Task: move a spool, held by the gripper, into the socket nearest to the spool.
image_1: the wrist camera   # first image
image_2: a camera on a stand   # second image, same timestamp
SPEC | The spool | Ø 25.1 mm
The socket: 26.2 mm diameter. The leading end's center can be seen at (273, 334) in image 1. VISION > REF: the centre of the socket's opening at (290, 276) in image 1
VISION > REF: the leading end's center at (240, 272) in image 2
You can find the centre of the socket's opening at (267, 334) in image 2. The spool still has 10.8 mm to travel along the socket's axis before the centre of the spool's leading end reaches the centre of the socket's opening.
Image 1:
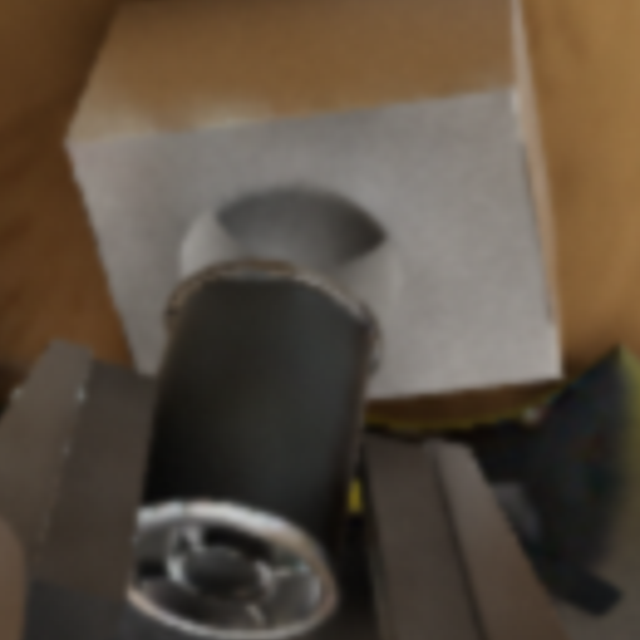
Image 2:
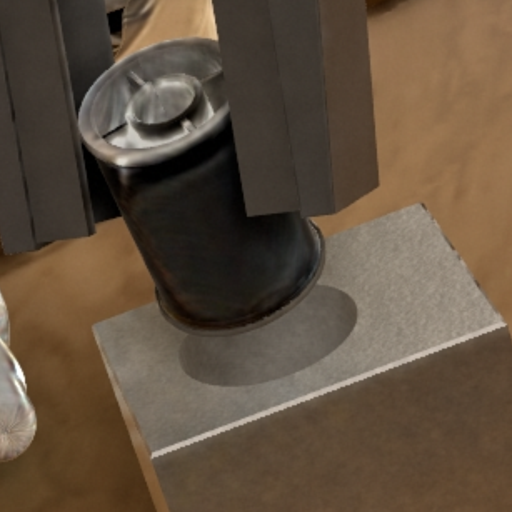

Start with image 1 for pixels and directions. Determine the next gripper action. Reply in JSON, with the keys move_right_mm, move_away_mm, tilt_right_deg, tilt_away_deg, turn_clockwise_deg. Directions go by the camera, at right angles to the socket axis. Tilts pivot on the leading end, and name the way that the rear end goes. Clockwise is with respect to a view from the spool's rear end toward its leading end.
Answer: {"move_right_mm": 0.8, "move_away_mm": -0.6, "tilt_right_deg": 2, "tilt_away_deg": -13, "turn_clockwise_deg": 0}
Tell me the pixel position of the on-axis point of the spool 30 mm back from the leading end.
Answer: (226, 552)
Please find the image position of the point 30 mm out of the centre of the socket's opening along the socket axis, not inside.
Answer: (262, 441)
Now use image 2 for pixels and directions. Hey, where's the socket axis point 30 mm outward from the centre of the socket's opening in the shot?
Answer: (208, 151)
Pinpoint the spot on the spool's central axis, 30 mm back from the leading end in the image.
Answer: (169, 115)
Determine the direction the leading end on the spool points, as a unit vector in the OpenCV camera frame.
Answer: [0.34, 0.70, 0.63]
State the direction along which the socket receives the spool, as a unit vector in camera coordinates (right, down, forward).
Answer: [0.29, 0.84, 0.47]
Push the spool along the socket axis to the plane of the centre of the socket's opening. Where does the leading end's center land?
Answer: (261, 337)
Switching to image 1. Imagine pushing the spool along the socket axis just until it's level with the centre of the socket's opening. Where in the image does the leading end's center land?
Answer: (282, 279)
